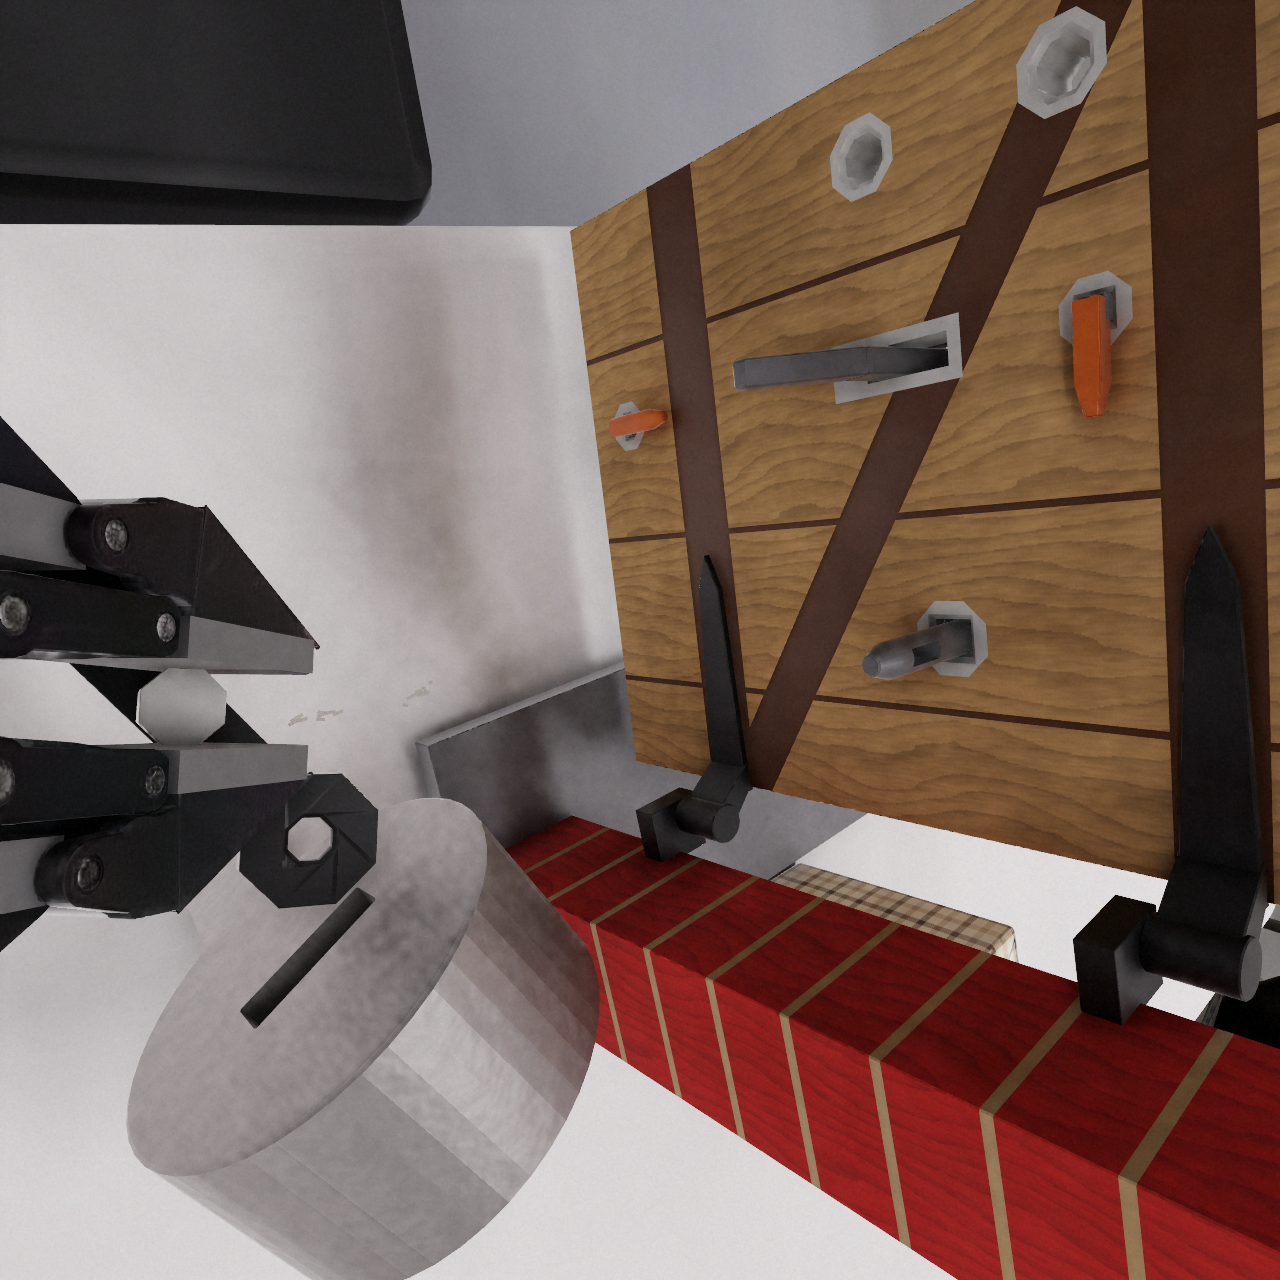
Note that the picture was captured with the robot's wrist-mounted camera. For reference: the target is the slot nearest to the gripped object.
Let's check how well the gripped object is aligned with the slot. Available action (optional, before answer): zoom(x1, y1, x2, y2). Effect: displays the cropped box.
zoom(40, 630, 540, 1130)
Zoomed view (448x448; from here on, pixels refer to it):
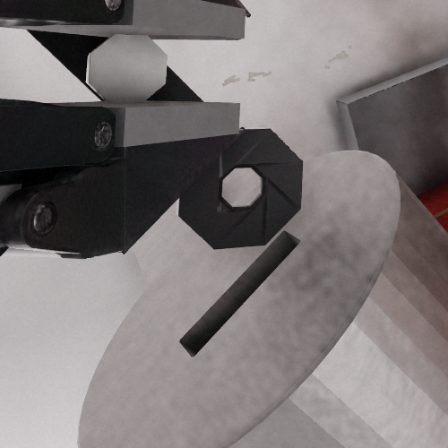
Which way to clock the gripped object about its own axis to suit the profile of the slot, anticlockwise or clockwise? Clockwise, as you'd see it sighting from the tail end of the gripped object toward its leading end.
Anticlockwise
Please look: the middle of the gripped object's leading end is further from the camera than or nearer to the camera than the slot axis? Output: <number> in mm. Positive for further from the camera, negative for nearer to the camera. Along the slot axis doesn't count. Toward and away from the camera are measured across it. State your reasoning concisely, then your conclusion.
Leading end at x=281, y=225, slot at x=241, y=290
Gap along the axis ≈ 4.8 mm
Pushed straight in, it lands at x=294, y=238
Its miss has a component of 2.0 px nearer to the camera
Scale that way ≈ 2.01 px/mm
Offset = 2.0 / 2.01 = 1.0 mm
=> -1.0
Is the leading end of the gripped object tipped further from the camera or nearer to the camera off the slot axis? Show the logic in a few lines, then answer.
If it were straight, the gripped object would be seen about 64° from end-on
It's seen about 74° from end-on
Its tail end leans 74 - 64 = 10° further from the camera, so its leading end points nearer to the camera
=> Nearer
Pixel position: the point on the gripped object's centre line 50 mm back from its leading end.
x=118, y=67
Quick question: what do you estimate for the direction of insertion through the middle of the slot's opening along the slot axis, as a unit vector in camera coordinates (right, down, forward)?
[0.49, 0.76, 0.43]
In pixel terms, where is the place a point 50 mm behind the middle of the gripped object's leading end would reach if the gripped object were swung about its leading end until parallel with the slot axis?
x=125, y=67
